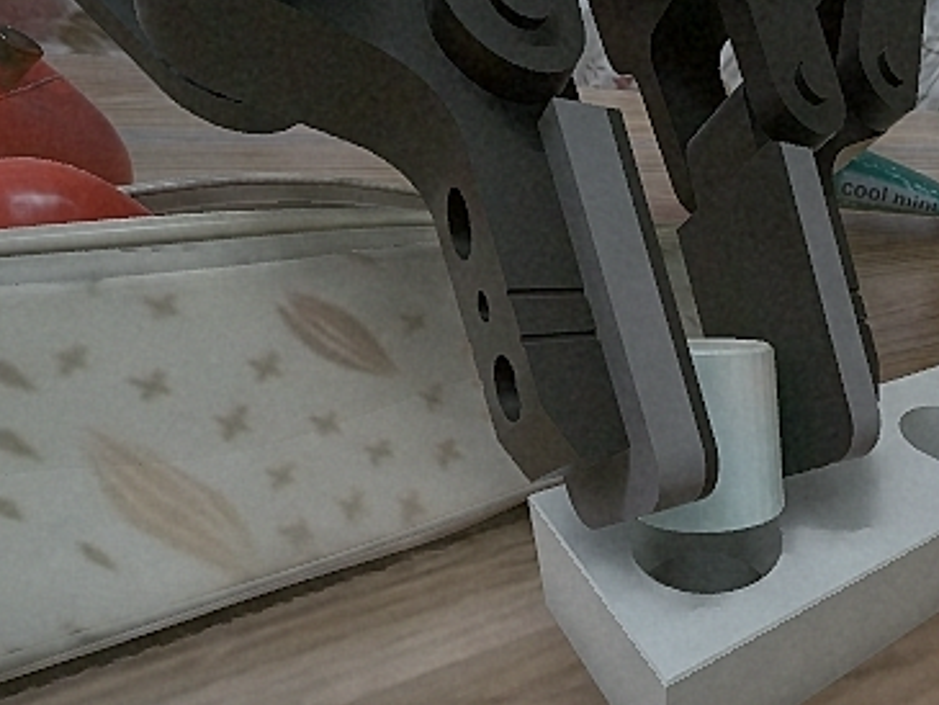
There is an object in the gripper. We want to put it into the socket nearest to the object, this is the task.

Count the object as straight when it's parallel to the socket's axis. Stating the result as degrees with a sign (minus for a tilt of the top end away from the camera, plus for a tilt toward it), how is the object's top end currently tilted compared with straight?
-20°
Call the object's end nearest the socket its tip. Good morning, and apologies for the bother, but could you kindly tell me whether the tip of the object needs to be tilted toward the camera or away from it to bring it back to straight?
Away
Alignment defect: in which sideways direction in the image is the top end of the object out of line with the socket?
Left
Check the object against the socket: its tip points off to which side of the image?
Right
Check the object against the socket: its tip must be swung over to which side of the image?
Left
